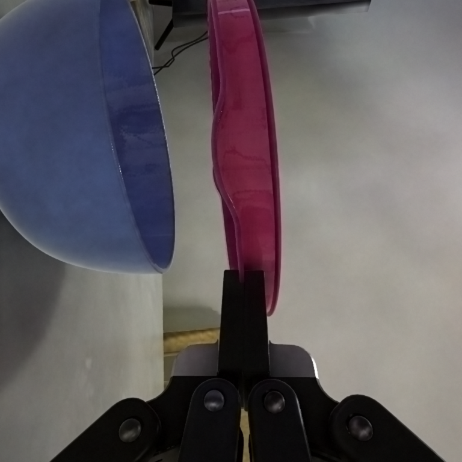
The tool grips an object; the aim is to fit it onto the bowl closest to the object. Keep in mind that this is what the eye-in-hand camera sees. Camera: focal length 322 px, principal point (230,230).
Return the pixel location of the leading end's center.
(211,171)
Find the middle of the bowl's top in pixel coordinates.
(150,141)
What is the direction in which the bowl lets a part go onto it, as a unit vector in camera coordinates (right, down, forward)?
[-0.99, 0.13, -0.03]
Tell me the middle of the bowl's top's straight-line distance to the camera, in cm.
19.3 cm
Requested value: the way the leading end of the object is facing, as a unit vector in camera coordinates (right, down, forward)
[-0.99, 0.10, -0.04]
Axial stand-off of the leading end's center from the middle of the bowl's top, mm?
31.8 mm
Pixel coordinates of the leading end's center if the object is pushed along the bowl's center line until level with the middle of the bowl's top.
(154,178)
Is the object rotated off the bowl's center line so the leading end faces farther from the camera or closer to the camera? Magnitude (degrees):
0.3° closer
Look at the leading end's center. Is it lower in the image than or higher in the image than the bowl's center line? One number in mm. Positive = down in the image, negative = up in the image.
+20.1
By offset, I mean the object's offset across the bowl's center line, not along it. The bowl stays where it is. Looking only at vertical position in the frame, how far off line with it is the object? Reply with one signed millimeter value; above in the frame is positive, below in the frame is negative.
-20.1 mm
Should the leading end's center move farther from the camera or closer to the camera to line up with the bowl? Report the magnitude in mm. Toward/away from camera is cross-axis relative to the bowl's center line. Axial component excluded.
Can't tell exactly from this view: somewhere between 1.0 mm closer and 13.0 mm farther. I'd look again from closer, or from another side.
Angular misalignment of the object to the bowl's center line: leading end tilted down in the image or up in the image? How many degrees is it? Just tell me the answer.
1.5° up
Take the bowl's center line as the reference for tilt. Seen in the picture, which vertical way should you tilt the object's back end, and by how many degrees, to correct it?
Up, 1.5°
